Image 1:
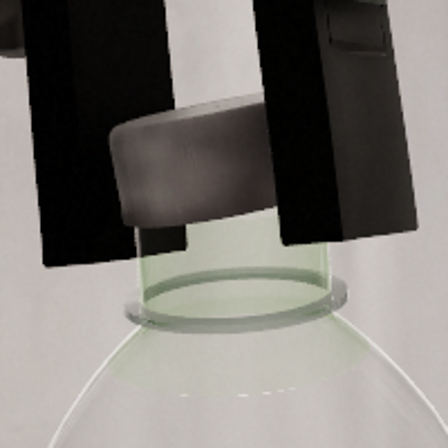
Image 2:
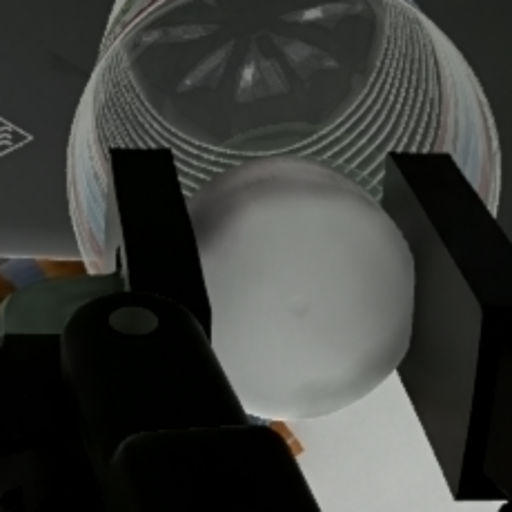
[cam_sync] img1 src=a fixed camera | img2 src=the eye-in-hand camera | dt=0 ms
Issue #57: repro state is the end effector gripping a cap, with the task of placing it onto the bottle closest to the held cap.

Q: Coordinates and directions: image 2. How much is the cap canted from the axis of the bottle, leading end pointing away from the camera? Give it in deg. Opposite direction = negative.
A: +1
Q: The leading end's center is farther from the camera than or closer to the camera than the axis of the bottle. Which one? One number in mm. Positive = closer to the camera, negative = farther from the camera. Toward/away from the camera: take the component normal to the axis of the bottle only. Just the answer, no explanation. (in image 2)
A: +4.3
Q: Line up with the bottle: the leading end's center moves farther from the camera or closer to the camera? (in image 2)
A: farther
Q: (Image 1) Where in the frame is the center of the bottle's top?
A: (235, 290)
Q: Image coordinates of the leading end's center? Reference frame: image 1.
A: (235, 197)
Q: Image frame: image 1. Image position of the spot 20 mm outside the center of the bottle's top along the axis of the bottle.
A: (226, 130)
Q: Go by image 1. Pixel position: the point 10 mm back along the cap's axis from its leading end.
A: (219, 115)
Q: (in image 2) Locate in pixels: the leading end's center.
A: (279, 273)
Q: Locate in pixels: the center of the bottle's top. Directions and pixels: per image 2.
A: (296, 268)
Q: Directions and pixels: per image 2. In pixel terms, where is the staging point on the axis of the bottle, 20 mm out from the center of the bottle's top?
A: (307, 333)
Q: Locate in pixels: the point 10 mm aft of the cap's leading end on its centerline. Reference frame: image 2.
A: (296, 302)
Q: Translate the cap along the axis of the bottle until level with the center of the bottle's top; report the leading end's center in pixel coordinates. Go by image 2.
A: (274, 237)
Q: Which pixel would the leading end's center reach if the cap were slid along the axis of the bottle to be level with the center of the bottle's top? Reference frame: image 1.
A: (241, 299)
